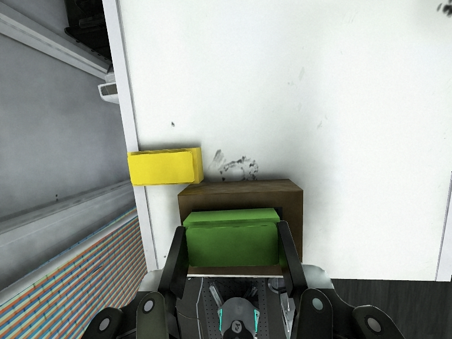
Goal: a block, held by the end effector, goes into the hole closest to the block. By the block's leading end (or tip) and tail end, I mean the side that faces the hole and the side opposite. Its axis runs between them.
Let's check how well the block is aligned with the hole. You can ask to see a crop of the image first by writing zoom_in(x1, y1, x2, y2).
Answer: zoom_in(170, 170, 320, 320)
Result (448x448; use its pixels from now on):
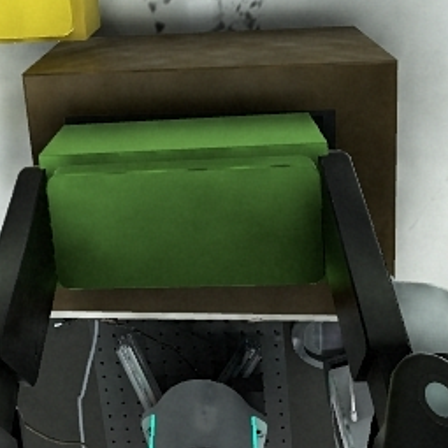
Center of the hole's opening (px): (200, 175)
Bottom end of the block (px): (188, 177)
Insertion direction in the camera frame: [0.09, -0.17, 0.98]
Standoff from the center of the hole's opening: 2 mm
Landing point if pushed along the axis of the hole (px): (188, 172)
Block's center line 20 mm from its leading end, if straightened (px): (183, 226)
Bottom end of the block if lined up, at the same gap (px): (199, 180)

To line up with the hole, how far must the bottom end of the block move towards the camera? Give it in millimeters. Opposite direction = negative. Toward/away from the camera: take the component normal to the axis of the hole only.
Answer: -1

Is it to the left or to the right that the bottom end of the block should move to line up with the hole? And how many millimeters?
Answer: Right, 3 mm

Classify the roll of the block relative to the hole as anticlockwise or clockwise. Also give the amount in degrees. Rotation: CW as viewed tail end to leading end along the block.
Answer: Anticlockwise, 1°

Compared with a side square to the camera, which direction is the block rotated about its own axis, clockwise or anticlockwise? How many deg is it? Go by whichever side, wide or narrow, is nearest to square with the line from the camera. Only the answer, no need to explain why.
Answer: Anticlockwise, 9°

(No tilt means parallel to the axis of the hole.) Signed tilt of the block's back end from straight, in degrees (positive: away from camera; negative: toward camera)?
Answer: -5°
